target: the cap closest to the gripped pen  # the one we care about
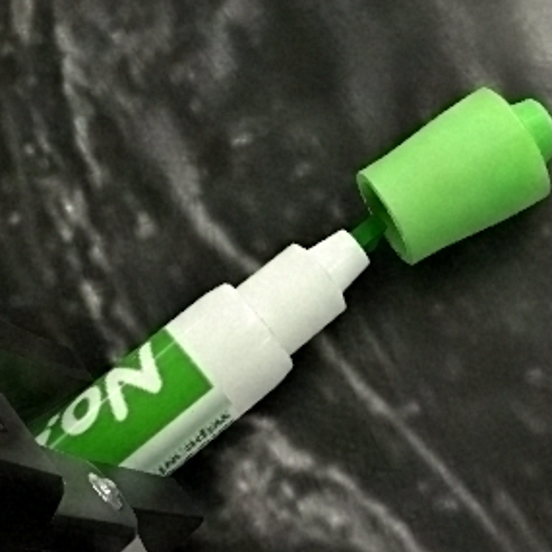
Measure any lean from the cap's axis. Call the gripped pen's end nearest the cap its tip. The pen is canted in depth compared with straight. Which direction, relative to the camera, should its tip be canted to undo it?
Toward the camera

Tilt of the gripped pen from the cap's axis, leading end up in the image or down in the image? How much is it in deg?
8° up

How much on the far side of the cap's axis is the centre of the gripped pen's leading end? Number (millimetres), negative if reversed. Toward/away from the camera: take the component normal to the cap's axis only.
0

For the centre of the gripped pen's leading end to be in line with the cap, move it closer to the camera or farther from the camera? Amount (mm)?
0 mm

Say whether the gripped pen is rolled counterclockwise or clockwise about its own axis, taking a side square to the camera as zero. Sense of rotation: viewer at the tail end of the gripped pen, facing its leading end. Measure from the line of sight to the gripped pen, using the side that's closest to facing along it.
counterclockwise

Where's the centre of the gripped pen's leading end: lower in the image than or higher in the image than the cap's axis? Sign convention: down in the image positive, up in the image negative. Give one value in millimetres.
0
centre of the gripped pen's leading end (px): x=381, y=222
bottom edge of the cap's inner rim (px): x=406, y=257
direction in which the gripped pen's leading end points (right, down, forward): [0.77, -0.62, 0.17]
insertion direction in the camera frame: [0.86, -0.50, 0.12]
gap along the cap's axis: 0 mm
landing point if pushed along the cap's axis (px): x=384, y=221
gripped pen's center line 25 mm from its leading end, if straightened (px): x=233, y=310
